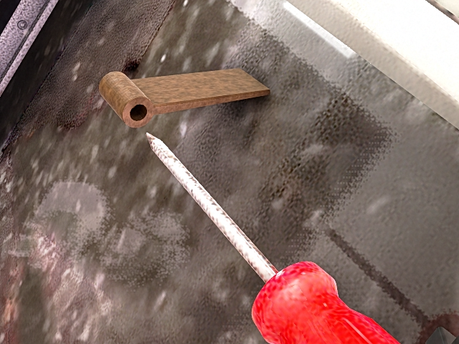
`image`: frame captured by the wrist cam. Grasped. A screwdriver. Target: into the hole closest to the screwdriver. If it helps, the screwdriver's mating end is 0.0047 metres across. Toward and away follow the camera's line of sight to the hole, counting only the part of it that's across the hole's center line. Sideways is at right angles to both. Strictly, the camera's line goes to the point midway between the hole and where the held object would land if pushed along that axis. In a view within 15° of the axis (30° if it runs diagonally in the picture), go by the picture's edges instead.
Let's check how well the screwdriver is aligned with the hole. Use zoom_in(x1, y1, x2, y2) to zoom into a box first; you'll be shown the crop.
zoom_in(100, 100, 200, 200)
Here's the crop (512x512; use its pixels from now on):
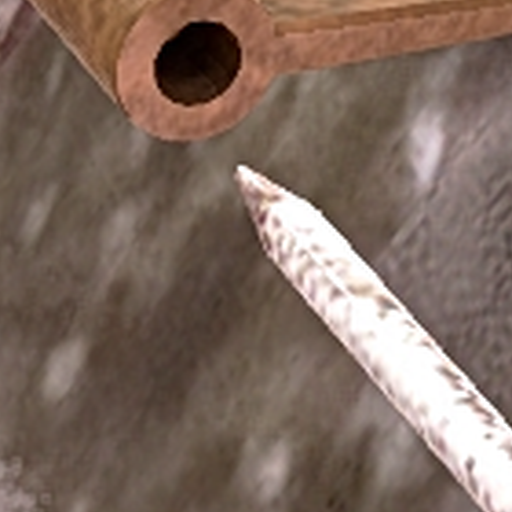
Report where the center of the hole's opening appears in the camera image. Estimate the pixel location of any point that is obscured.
[198, 63]
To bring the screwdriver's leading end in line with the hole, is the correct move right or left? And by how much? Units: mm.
3.1 mm right
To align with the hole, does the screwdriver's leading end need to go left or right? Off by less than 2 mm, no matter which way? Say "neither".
Right
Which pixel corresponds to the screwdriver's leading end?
[242, 173]
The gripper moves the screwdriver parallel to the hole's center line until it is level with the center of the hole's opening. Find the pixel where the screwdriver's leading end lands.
[178, 101]
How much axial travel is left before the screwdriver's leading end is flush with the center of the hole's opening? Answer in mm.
12.3 mm
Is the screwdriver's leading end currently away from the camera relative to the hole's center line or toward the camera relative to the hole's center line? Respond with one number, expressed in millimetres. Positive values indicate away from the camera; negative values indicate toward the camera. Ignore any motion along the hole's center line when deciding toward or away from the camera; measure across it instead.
1.5
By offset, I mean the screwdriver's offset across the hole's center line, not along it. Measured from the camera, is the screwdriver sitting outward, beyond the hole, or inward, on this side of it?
Outward
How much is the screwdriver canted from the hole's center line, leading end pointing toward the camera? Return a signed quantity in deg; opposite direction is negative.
1
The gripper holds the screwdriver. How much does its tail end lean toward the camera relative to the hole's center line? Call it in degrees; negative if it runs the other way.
-1
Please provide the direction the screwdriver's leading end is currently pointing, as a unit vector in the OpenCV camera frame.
[-0.51, -0.52, 0.69]
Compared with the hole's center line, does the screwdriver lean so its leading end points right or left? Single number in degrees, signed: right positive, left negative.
1
